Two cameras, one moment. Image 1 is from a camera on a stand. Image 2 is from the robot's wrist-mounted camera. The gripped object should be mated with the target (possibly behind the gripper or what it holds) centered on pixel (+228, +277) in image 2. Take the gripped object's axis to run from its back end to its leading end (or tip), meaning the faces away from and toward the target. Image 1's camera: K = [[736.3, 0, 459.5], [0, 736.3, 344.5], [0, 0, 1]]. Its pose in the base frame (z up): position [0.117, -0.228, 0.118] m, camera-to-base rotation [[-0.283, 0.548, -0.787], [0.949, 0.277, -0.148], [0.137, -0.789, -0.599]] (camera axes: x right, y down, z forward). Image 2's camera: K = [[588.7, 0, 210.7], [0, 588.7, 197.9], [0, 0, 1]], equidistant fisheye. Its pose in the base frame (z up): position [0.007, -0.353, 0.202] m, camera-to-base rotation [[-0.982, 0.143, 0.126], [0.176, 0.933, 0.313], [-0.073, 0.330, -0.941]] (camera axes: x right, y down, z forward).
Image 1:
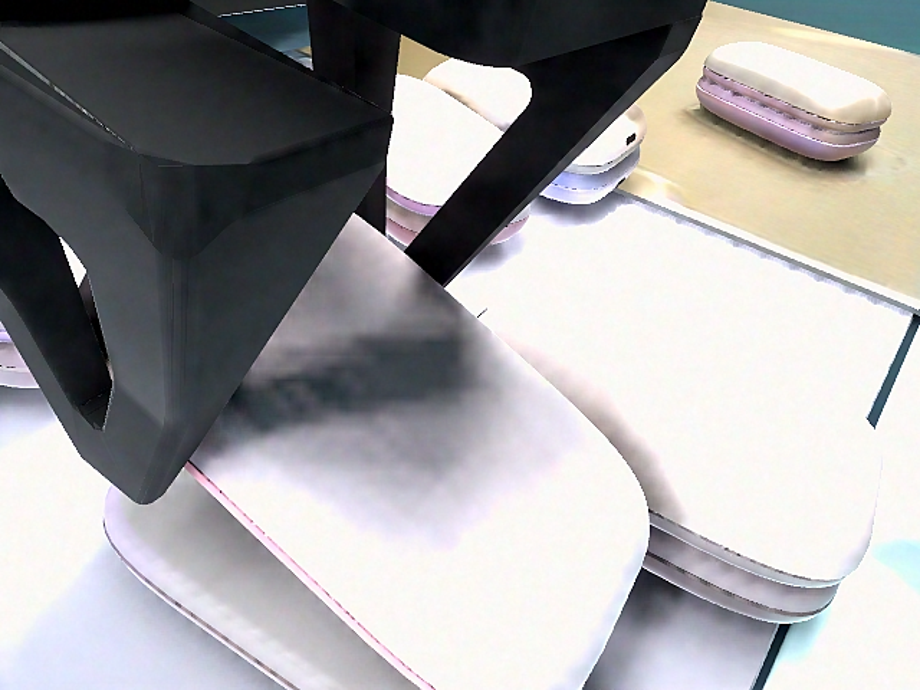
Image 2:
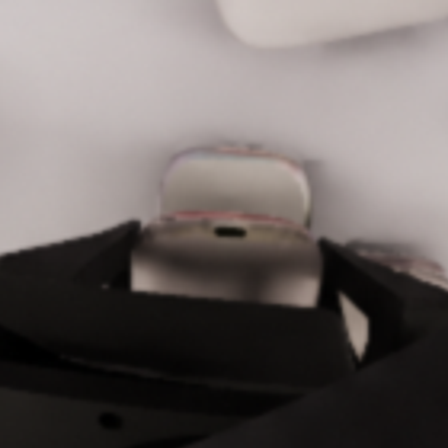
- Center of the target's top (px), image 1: (362, 526)
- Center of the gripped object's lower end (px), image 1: (372, 436)
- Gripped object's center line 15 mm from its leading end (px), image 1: (409, 385)
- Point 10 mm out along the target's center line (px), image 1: (366, 491)
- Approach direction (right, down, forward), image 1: [-0.14, 0.79, 0.60]
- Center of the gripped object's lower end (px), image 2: (223, 312)
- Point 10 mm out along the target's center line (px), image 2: (227, 289)
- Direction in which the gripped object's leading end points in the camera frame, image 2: [0.06, -0.66, 0.75]
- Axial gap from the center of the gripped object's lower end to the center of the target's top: 25 mm
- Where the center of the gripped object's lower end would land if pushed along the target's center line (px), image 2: (226, 278)
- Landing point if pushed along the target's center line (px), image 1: (363, 531)
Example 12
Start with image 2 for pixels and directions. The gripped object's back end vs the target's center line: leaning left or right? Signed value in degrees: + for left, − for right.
-2
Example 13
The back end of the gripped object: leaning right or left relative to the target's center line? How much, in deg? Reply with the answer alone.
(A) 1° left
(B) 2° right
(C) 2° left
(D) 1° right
B
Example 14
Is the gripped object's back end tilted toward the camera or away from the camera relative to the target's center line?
Away
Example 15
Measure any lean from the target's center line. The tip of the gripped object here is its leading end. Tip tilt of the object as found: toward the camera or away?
As found, the tip is tilted 22° toward the camera.
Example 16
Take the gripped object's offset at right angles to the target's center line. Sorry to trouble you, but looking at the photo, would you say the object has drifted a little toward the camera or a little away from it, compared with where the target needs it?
away
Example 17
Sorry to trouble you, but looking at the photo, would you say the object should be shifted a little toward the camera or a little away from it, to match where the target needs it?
toward
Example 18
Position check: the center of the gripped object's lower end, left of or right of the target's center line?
Left
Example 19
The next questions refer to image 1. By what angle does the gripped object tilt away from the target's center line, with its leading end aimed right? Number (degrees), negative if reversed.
-19
